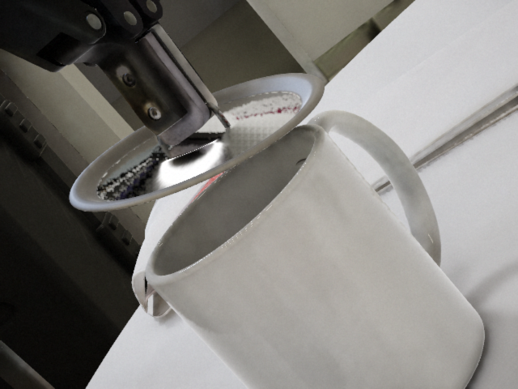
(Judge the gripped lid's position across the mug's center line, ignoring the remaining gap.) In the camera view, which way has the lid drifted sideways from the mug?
To the right
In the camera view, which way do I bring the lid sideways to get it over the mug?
To the left
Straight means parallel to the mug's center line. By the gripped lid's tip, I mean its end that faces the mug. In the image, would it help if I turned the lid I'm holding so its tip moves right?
Yes
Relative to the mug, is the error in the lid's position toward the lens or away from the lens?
Away from the lens
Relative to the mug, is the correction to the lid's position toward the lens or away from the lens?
Toward the lens
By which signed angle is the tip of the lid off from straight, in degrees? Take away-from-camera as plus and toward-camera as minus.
+5°
